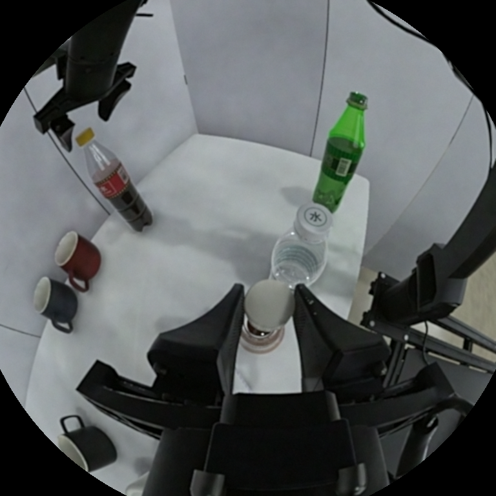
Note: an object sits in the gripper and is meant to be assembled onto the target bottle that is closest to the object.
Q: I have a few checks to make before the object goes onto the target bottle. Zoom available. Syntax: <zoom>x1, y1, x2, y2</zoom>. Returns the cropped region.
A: <zoom>230, 260, 330, 360</zoom>
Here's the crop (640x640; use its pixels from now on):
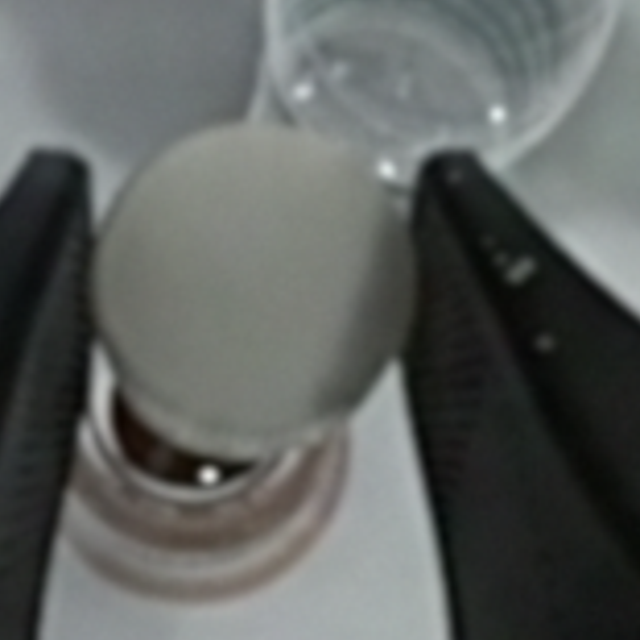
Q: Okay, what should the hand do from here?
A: Tilt the object's rear end 4° toward the bottom of the picture, pivoting on its lower end. Shift the object 5.7 mm to the left and 8.4 mm toward the bottom of the picture. Then push it straight on.
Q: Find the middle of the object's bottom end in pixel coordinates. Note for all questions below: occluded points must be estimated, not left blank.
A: [247, 310]
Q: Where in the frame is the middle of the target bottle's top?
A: [194, 393]
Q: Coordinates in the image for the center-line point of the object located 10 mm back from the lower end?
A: [251, 285]
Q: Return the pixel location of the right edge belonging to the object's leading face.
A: [396, 303]
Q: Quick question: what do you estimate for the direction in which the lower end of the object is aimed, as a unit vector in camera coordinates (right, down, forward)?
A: [0.06, 0.53, 0.84]
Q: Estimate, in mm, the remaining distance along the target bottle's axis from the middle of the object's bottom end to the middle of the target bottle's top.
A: Unclear when looking along the axis: probably 0 to 11 mm. A side view would settle it.
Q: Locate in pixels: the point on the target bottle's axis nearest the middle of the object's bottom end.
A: [195, 390]
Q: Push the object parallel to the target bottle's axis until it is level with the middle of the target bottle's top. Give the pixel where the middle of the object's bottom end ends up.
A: [246, 314]
